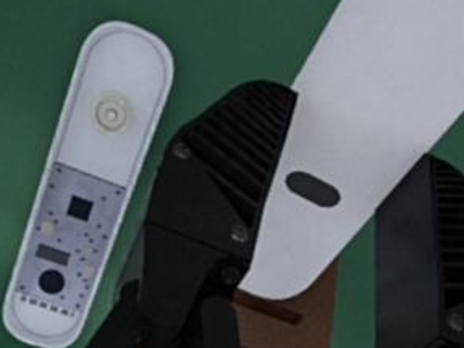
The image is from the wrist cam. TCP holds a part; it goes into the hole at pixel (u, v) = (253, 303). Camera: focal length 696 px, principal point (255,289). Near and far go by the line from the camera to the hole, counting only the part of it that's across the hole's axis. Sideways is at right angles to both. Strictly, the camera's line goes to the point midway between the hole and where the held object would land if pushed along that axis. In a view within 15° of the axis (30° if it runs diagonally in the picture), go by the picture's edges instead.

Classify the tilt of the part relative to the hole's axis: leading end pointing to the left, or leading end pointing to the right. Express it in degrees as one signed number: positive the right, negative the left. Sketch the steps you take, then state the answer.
Leading end at (240,285)
50 mm back along its center line: (301,201)
If it were straight, that would be at (300,200)
The difference has a component of 1.2 px to the right
At about 3.38 px/mm, that's 1.2 / 3.38 = 0.4 mm
Its back end leans asin(0.4 / 50) = 0° that way
=> 0
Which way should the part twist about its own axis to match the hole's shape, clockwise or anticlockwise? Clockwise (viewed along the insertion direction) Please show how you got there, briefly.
Across its leading end, its midline runs from (214,273) to (266,297)
Matched to the hole, that would run from (214,275) to (266,295)
So it's rolled about 6° clockwise
=> anticlockwise
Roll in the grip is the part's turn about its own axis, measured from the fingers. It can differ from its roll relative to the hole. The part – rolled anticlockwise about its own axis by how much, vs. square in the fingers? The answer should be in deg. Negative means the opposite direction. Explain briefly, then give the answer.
Across its leading end, its midline runs from (214,273) to (266,297)
Square in the fingers, that would run from (214,275) to (266,295)
So it's rolled about 6° clockwise
=> -6
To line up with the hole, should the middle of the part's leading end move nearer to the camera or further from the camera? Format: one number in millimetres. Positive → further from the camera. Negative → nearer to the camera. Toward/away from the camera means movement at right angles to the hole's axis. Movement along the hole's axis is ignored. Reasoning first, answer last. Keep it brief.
Leading end at (240,285), hole at (253,303)
Gap along the axis ≈ 3.9 mm
Pushed straight in, it lands at (236,291)
Its miss has a component of 0.3 px further from the camera
Scale that way ≈ 2.23 px/mm
Offset = 0.3 / 2.23 = 0.1 mm
=> -0.1
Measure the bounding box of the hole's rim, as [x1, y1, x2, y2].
[203, 278, 303, 324]
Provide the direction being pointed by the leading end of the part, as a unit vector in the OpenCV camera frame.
[-0.38, 0.49, 0.79]
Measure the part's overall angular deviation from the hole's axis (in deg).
0°
